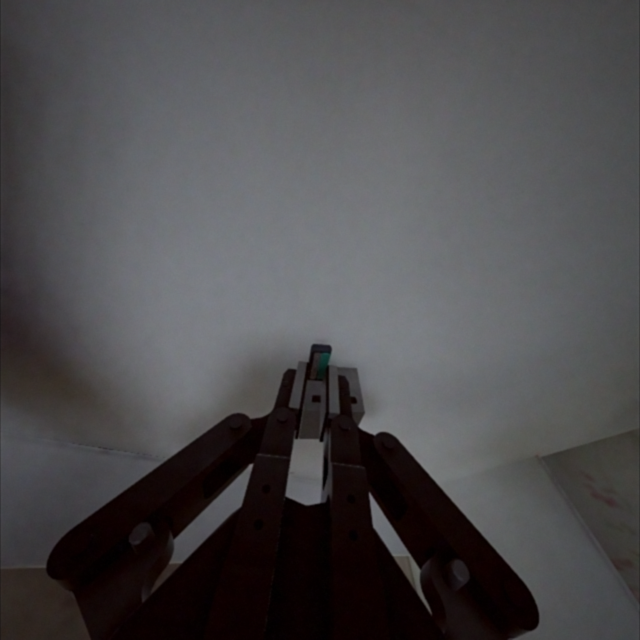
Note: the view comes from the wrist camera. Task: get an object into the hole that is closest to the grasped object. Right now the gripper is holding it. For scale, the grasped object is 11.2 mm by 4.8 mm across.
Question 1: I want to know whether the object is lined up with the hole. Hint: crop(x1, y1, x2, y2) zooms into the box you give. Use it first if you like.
crop(270, 310, 390, 430)
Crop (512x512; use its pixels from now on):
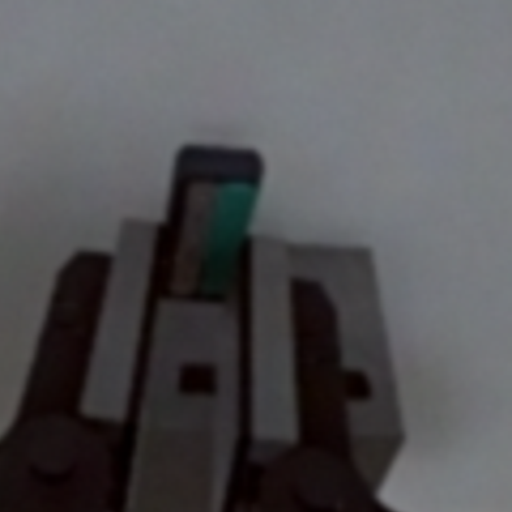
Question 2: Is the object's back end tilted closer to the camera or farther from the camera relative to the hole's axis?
Closer
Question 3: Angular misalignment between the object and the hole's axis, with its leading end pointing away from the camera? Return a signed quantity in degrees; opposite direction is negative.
11
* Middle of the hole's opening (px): [210, 379]
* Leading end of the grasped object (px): [191, 287]
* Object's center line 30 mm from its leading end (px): [212, 193]
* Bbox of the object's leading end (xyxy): [154, 271, 227, 304]
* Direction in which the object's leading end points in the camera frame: [-0.11, 0.60, 0.79]
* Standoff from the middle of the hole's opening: 25.7 mm
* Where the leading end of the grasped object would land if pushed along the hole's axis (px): [174, 374]
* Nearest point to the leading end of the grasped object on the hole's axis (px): [230, 292]
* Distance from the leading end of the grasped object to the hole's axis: 6.1 mm
